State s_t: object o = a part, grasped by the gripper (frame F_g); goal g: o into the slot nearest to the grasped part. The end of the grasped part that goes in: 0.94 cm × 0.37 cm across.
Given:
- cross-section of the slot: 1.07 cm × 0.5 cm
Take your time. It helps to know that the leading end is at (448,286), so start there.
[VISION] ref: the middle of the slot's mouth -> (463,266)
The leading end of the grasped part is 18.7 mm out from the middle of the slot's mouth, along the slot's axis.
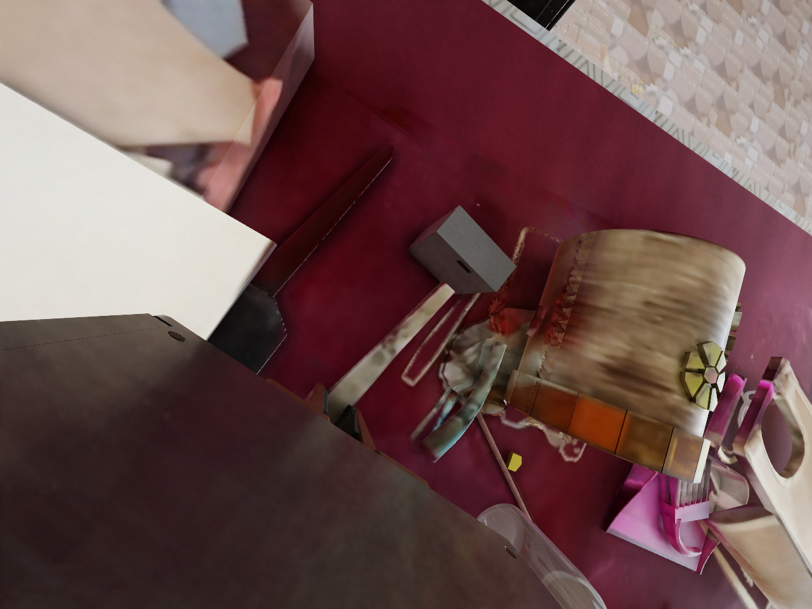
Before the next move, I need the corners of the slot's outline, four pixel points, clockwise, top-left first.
(455,261), (459,260), (472,272), (468,273)
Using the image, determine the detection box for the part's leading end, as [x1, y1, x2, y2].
[442, 280, 455, 291]
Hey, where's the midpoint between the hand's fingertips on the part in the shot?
(324,416)
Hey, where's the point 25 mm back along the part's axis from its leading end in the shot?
(417,318)
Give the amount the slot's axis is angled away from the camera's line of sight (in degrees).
67°
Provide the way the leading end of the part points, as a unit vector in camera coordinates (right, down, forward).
[0.68, -0.73, -0.08]
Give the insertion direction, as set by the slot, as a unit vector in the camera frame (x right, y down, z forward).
[0.64, -0.75, 0.18]
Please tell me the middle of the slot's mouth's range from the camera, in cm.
17.9 cm
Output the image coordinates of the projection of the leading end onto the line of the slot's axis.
(444,290)
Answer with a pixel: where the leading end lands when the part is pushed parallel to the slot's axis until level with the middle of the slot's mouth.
(469,261)
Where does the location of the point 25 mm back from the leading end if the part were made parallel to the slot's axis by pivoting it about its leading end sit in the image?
(420,320)
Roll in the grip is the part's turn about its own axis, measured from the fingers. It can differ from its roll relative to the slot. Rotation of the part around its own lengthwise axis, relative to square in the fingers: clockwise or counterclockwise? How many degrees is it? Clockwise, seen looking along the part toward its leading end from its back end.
Unclear from this view: probably between 5° clockwise and 23° counterclockwise. I'd look again from closer, or from another side.
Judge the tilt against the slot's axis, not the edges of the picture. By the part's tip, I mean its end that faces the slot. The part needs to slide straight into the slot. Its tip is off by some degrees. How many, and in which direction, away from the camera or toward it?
15 degrees, toward the camera.
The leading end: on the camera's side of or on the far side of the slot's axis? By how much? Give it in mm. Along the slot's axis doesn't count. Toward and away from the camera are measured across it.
camera's side, 11 mm
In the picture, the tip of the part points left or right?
right
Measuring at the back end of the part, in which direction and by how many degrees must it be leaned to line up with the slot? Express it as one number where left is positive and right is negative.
-4°
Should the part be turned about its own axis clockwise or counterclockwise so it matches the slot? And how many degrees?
Unclear from this view: probably between 11° clockwise and 17° counterclockwise. A closer look or another angle would help.
